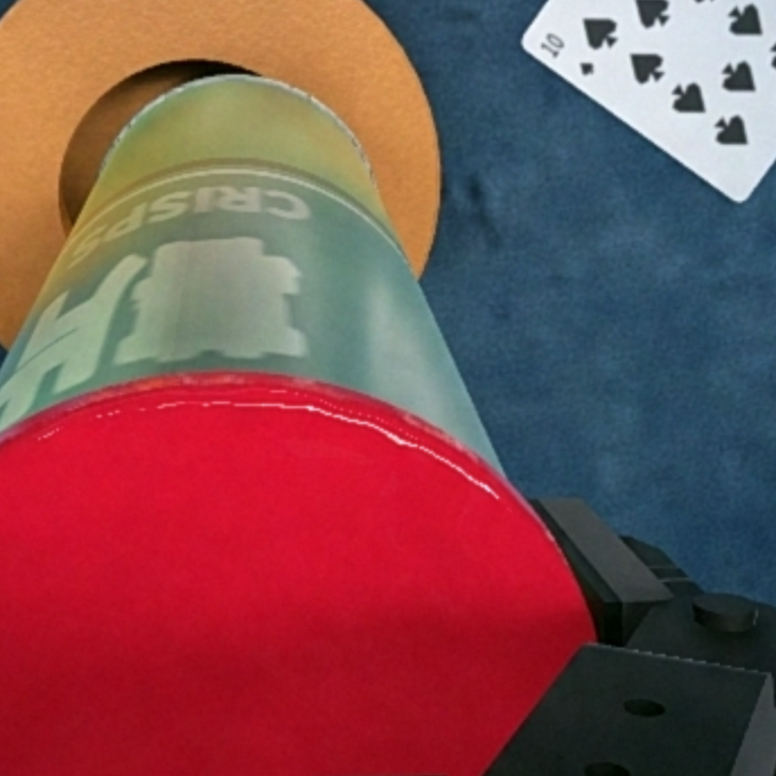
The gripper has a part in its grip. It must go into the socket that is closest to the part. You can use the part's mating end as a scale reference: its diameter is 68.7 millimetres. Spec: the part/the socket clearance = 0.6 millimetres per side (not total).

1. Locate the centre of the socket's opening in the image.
(197, 197)
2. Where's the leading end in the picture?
(236, 219)
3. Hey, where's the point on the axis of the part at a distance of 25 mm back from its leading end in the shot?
(235, 246)
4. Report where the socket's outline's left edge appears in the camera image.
(58, 202)
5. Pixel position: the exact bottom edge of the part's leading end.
(238, 353)
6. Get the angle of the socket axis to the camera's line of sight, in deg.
14
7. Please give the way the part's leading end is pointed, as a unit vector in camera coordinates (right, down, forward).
[-0.04, -0.33, 0.94]
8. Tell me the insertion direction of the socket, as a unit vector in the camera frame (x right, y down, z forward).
[-0.14, -0.34, 0.93]
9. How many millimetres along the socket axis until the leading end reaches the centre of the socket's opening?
Unclear when looking along the axis: about 0 to 32 mm. A look from the side would settle it.
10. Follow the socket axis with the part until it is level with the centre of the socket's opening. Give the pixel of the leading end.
(227, 197)
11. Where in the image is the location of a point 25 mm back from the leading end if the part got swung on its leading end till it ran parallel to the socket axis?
(247, 246)
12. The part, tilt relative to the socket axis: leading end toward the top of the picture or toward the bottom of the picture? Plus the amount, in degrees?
0°
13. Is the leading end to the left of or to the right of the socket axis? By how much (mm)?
7.9 mm right
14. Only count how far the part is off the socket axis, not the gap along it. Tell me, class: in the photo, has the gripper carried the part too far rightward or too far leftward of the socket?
It has carried it too far rightward.
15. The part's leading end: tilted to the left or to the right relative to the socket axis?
Right
